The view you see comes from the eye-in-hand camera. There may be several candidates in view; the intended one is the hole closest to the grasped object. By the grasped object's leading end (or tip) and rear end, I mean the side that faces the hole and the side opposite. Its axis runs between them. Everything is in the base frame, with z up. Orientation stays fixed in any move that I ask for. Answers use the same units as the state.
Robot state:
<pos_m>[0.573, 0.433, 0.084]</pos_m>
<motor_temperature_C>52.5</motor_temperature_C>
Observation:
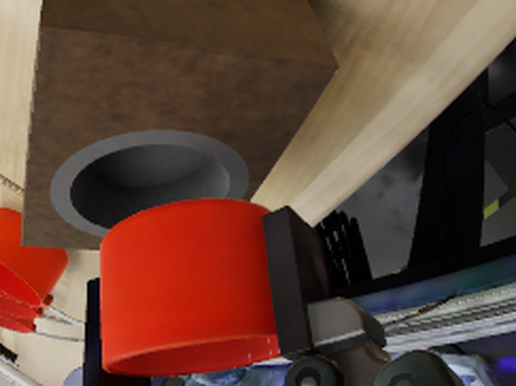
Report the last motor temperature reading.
52.5 C

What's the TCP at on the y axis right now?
0.433

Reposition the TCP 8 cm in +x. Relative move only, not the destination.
[0.080, 0.000, 0.000]
